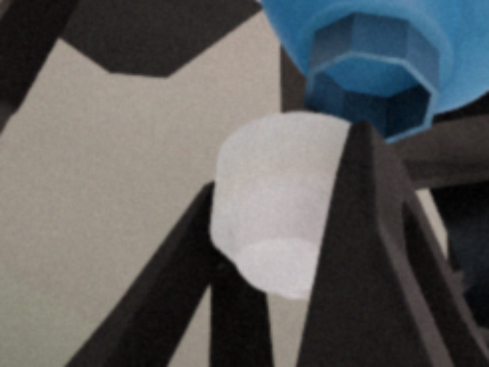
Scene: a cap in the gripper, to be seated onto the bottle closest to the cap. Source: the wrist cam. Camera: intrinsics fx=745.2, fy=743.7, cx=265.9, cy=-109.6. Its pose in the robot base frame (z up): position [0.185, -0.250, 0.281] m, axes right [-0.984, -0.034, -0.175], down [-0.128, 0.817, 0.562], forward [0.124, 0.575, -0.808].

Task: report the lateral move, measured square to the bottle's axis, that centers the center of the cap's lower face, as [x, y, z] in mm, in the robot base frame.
[-11.6, -12.0, 0.0]

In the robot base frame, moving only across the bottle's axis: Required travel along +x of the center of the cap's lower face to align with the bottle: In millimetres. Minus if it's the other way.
-12

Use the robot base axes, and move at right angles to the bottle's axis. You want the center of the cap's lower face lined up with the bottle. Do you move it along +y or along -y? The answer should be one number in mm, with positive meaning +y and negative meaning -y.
-12

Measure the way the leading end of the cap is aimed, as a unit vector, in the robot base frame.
[0.16, 0.01, -0.99]

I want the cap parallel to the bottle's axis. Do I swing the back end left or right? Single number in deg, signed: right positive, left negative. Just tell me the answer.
-9

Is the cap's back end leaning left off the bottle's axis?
no

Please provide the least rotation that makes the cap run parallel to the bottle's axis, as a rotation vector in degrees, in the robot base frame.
[-1, 9, 0]

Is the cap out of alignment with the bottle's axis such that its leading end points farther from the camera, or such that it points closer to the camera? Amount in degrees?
1 degree farther

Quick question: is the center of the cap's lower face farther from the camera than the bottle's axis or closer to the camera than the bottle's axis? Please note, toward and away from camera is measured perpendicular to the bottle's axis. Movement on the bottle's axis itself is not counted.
farther

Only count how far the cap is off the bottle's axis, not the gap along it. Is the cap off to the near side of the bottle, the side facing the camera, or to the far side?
far

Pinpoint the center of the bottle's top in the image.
(369, 99)

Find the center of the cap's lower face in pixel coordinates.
(299, 165)

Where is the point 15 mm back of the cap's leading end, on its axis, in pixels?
(301, 239)

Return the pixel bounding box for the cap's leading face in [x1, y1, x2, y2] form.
[217, 112, 380, 213]

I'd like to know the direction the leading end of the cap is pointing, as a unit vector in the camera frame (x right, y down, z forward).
[0.01, -0.56, 0.83]

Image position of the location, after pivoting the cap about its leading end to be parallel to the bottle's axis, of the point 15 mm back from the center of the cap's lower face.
(287, 238)

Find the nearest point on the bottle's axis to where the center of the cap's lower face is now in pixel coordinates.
(366, 137)

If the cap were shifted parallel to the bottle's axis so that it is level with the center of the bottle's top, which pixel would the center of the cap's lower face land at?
(305, 129)
